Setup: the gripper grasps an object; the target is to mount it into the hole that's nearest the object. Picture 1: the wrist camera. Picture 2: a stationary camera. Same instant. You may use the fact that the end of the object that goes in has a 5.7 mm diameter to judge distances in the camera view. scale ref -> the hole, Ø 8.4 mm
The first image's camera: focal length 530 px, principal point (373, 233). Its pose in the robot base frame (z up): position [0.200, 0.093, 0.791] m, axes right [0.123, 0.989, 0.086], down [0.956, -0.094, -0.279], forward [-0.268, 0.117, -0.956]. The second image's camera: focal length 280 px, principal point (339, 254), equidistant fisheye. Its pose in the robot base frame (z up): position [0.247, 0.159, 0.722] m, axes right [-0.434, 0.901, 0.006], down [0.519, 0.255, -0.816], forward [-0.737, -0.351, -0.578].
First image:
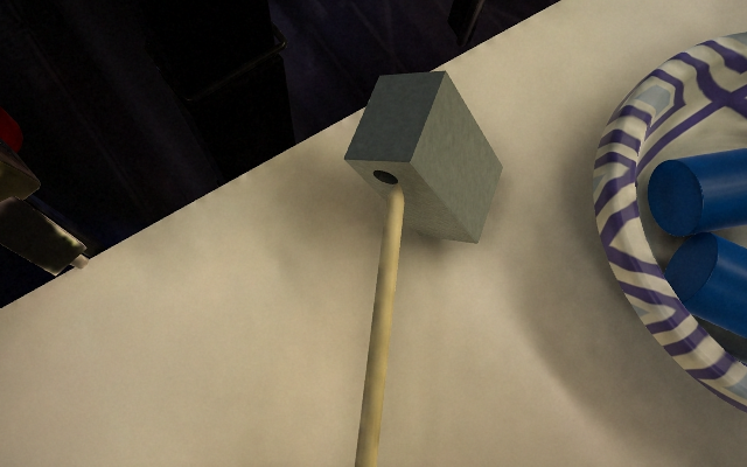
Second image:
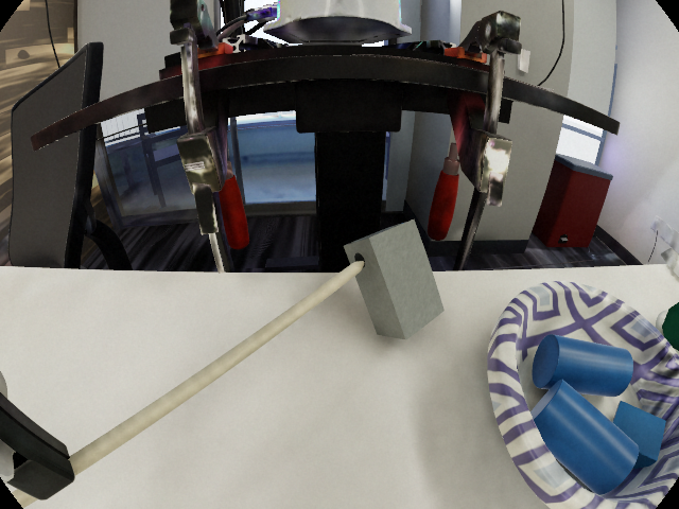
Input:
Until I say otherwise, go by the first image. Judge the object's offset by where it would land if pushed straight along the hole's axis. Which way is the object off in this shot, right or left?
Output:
It's off to the right.
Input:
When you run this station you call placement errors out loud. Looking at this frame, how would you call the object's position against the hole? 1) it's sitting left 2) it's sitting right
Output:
2
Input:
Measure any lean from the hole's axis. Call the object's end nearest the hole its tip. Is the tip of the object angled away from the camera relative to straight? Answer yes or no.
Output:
yes
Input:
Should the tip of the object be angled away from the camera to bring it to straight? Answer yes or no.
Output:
no
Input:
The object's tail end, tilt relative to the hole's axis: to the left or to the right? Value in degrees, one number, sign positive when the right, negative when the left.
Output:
14
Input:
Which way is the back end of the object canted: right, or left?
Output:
It's canted right.
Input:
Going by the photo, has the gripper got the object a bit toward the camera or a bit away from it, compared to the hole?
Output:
A bit toward the camera, 2 mm.
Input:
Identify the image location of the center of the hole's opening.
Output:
(385, 177)
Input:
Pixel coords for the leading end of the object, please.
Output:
(397, 185)
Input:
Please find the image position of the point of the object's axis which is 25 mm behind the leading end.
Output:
(388, 262)
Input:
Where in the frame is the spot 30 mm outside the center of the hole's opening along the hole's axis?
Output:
(350, 263)
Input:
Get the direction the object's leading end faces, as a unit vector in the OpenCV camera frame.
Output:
[0.12, -0.94, 0.32]
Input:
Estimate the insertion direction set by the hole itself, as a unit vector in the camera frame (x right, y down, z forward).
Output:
[0.35, -0.89, 0.29]
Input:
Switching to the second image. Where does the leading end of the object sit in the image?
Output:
(362, 262)
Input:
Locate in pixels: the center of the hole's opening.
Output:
(359, 260)
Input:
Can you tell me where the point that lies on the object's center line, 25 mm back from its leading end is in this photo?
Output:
(329, 287)
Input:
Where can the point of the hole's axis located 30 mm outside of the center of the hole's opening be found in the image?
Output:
(310, 283)
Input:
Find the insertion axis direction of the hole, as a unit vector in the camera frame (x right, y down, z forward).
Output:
[0.80, -0.34, 0.49]
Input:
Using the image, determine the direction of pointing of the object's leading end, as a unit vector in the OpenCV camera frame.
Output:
[0.64, -0.42, 0.65]
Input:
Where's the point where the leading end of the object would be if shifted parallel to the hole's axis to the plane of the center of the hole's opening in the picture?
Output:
(365, 261)
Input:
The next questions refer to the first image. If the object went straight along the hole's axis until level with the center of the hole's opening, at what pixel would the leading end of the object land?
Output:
(399, 179)
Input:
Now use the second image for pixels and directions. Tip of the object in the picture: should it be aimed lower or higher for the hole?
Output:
lower
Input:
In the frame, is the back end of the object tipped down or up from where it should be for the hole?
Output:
down
